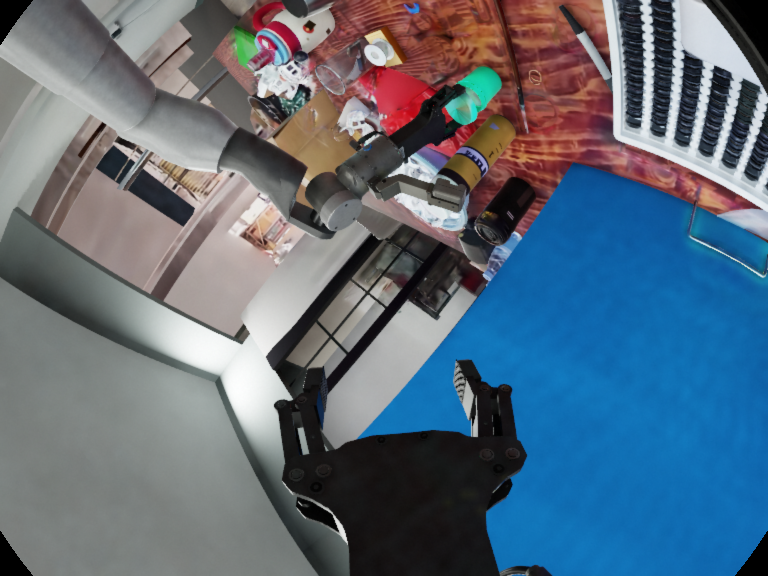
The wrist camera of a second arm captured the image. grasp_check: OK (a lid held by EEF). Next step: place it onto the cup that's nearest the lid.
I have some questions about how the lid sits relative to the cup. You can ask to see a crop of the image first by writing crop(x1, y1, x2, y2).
crop(410, 60, 510, 160)
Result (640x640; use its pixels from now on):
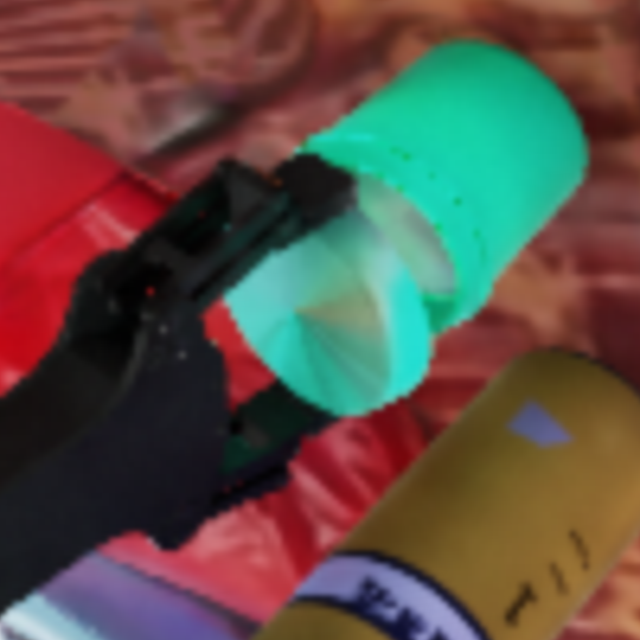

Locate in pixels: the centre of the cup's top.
(366, 249)

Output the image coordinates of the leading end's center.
(338, 285)

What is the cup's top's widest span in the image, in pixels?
227 px

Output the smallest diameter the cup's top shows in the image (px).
138 px

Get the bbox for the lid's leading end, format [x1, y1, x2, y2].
[250, 175, 429, 393]

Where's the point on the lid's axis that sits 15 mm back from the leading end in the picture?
(296, 310)

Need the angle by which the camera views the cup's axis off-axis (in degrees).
50°

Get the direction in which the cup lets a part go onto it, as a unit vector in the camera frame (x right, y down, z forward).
[0.64, -0.77, 0.07]

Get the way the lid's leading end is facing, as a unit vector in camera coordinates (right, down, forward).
[0.79, -0.61, 0.00]

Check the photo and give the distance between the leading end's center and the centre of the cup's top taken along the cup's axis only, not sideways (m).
0.014 m

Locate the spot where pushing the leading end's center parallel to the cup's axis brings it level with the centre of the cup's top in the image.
(367, 257)

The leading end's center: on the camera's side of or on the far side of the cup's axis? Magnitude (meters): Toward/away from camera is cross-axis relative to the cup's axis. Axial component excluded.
Unclear from this view: somewhere between 0.001 m to the camera's side and 0.011 m to the far side. I'd look again from closer, or from another side.

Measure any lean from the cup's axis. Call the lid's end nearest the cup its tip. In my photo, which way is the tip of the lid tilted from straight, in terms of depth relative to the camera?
Toward the camera

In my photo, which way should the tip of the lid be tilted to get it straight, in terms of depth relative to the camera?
Away from the camera

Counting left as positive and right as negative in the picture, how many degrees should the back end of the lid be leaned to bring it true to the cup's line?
-12°
